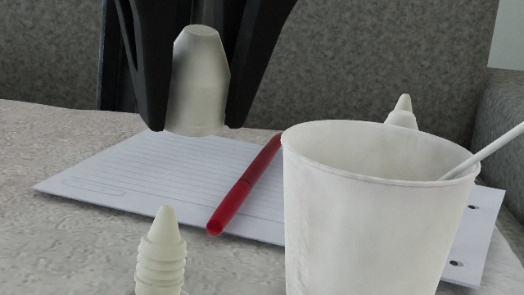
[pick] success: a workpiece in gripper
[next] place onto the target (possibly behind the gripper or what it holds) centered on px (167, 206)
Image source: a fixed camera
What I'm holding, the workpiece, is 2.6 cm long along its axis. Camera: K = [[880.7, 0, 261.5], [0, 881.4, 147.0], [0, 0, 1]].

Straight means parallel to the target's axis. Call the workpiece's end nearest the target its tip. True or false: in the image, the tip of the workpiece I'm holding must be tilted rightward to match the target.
True

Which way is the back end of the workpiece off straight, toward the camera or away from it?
Toward the camera, by 13°.

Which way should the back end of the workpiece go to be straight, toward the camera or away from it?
Away from the camera, by 13°.

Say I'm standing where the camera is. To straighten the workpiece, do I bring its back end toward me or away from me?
Away

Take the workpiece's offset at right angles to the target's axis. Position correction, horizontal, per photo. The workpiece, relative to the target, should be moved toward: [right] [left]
Left

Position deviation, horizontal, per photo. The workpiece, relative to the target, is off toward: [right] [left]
Right

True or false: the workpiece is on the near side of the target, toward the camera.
False

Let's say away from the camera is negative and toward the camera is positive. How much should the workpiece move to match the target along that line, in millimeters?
+1 mm

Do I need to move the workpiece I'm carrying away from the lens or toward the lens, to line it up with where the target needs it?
I need to move it toward the lens.
